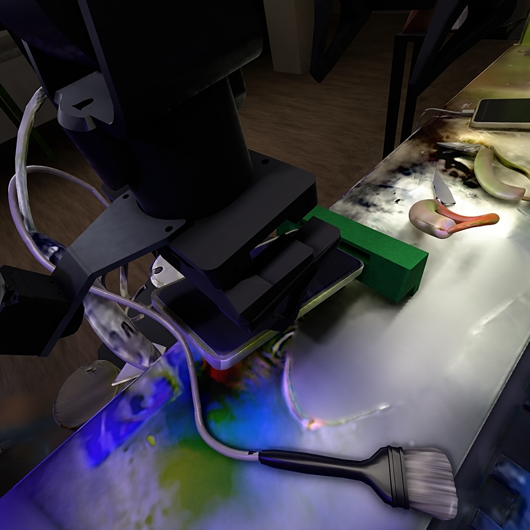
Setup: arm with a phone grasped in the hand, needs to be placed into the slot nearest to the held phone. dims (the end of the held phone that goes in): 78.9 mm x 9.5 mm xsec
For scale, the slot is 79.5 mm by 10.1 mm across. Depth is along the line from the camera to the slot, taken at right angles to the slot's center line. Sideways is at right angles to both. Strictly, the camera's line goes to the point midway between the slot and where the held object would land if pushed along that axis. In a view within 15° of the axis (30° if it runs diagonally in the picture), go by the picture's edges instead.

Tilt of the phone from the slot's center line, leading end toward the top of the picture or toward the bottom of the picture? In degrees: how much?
2° down
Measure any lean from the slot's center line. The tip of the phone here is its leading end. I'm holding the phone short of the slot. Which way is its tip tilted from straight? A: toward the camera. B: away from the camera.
B
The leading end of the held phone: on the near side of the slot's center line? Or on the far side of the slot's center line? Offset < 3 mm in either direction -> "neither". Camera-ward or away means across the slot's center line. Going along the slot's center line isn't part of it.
Far side
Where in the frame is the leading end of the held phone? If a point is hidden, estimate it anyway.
(329, 247)
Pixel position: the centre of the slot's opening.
(331, 241)
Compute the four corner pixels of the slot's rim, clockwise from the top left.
(300, 220), (370, 255), (368, 264), (299, 229)
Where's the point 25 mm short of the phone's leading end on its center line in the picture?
(313, 256)
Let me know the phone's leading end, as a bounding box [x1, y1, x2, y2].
[300, 228, 363, 269]
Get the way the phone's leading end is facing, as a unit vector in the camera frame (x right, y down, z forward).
[0.71, -0.35, 0.61]
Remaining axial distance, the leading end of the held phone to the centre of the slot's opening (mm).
1.9 mm
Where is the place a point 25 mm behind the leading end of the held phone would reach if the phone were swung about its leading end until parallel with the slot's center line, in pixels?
(313, 258)
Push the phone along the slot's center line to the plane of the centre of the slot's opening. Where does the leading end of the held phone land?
(331, 247)
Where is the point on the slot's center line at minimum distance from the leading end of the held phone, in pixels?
(330, 241)
